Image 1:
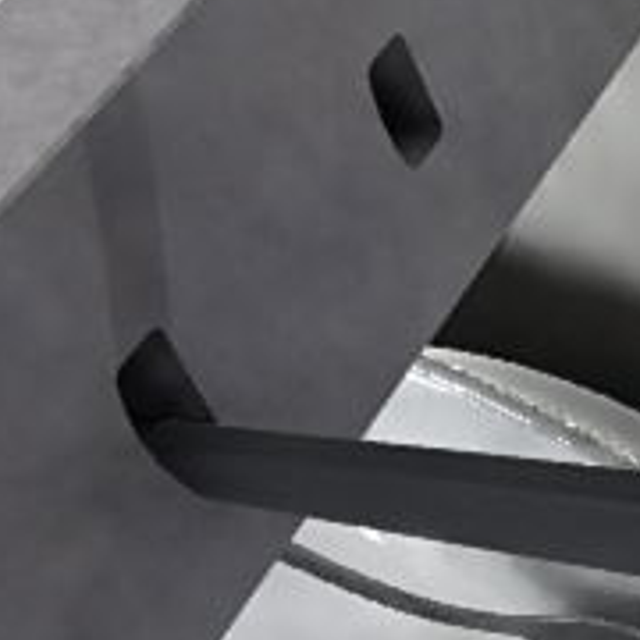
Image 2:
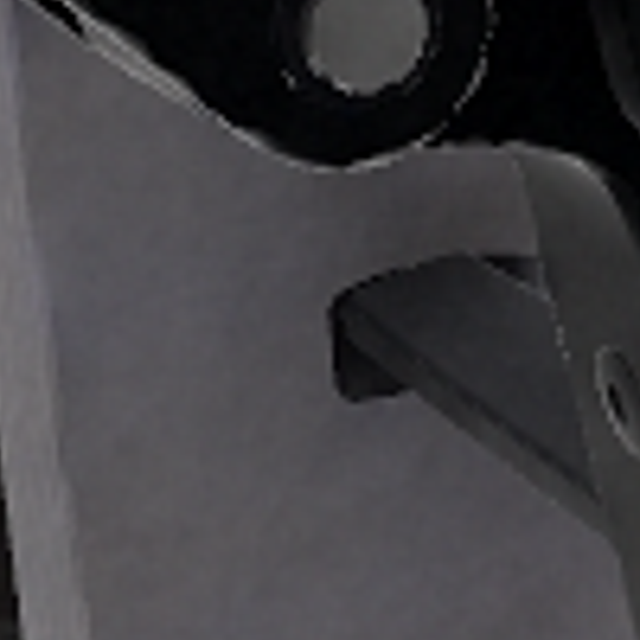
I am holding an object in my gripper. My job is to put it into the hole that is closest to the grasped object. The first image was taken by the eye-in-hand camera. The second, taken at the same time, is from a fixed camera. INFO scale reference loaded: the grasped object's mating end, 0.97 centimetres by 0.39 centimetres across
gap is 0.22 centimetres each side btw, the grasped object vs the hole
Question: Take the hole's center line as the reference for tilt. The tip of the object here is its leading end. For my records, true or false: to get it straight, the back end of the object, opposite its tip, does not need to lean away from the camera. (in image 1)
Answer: False
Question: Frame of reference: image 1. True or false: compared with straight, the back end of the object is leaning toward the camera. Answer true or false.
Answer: true
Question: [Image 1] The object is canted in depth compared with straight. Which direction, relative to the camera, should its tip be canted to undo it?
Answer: Toward the camera
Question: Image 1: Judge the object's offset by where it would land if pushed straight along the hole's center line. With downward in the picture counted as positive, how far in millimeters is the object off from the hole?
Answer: +4.5 mm
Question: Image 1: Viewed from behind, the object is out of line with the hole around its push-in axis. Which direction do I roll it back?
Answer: Clockwise
